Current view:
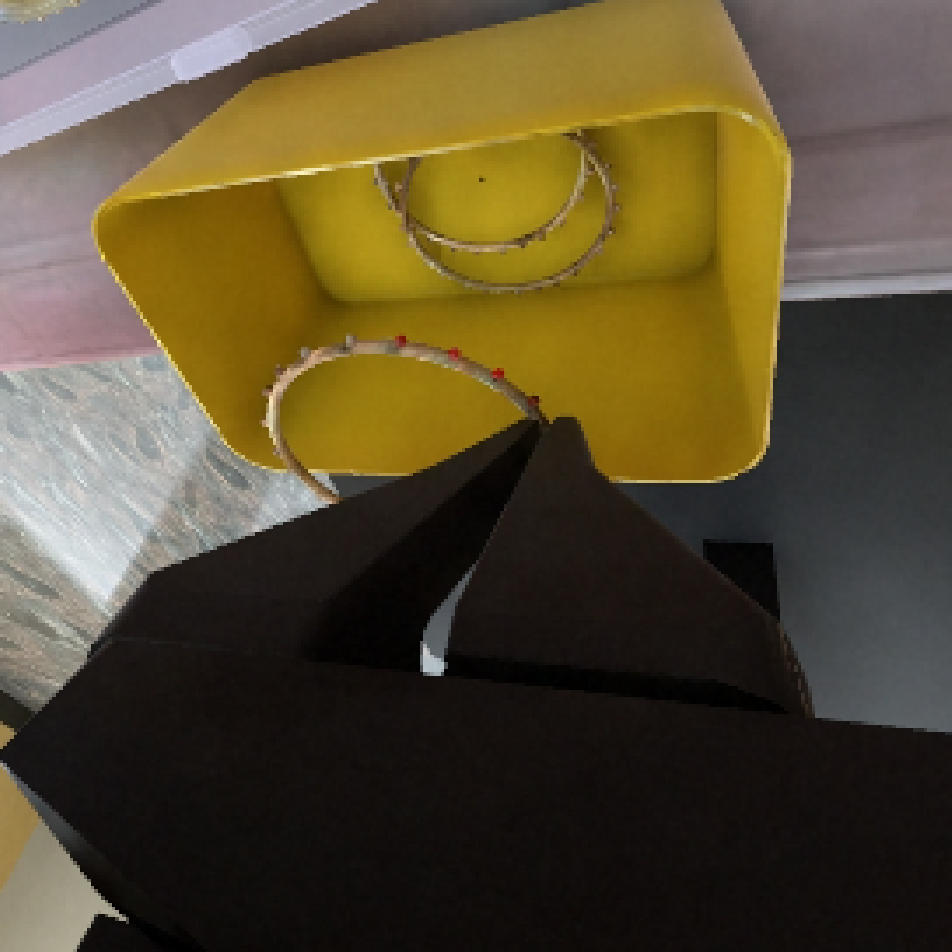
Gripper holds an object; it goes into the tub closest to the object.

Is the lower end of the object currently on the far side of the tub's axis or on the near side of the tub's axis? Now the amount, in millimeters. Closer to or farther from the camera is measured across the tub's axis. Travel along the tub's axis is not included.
far side, 3.7 mm
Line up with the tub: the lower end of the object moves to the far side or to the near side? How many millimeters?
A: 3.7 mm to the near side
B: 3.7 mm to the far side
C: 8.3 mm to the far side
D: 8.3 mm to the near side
A
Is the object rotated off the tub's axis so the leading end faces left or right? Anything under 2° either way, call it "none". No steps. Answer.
none
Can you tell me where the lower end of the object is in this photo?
(411, 447)
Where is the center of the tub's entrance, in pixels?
(418, 345)
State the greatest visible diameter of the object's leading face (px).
316 px
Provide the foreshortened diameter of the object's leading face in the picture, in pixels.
192 px
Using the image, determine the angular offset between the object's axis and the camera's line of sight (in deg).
53.0°
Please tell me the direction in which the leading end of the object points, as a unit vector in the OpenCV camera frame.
[0.27, -0.71, 0.64]
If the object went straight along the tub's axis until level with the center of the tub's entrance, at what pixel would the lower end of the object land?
(437, 365)
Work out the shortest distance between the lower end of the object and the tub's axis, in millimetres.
6.2 mm
